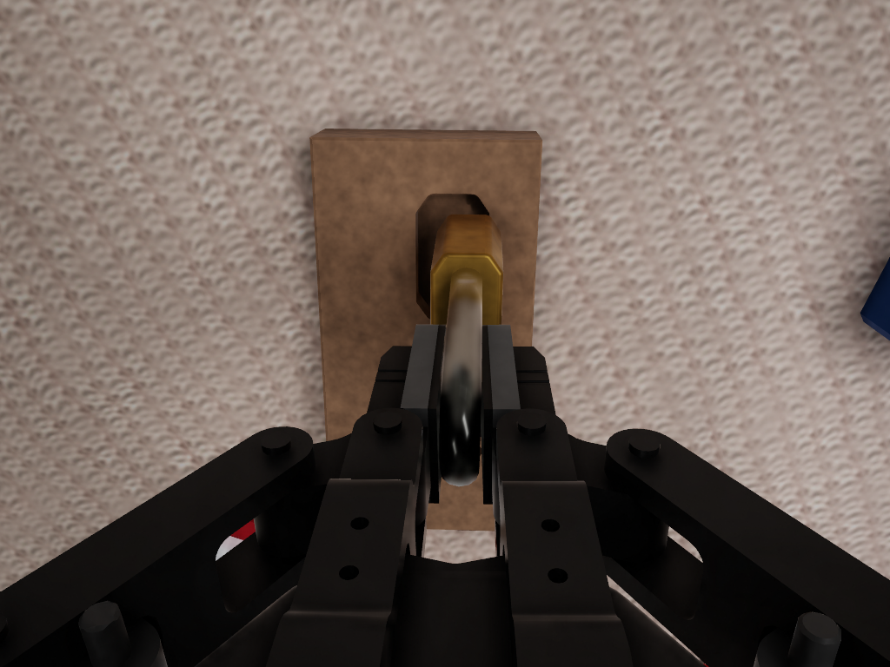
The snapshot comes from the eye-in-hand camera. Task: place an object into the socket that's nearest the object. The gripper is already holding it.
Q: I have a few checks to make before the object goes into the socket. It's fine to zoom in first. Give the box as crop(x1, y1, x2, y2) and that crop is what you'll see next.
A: crop(280, 100, 700, 520)
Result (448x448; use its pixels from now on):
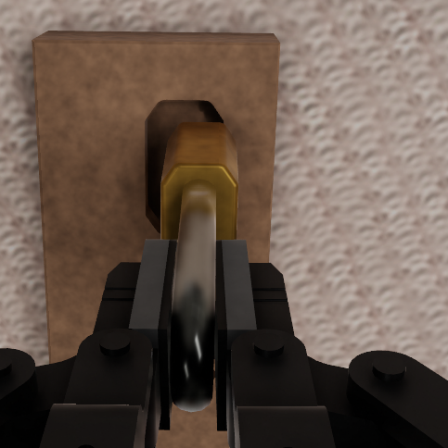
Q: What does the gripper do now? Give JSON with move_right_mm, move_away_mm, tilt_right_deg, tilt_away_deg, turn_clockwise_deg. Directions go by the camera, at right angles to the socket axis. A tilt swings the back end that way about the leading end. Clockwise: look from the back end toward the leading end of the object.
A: {"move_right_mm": -5.0, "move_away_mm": -2.7, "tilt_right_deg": 0, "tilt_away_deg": -6, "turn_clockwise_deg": 0}
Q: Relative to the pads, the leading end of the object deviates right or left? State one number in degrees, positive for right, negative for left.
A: +1
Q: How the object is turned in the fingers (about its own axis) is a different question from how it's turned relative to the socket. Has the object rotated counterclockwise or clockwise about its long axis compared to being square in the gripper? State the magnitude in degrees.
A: 1 deg clockwise
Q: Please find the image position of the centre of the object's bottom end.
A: (201, 182)
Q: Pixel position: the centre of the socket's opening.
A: (183, 169)
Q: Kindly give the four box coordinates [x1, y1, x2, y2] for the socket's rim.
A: [144, 100, 224, 235]
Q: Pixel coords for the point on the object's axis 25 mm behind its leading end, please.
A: (199, 221)
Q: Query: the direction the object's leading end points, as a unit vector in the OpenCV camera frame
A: [0.05, -0.46, 0.89]
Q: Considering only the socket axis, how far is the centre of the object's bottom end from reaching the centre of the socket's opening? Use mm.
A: 2.6 mm
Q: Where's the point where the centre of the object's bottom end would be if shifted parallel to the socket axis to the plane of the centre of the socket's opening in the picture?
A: (201, 180)
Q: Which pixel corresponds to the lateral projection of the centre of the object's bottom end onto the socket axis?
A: (183, 172)
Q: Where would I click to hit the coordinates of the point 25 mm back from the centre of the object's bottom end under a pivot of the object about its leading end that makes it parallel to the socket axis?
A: (200, 211)
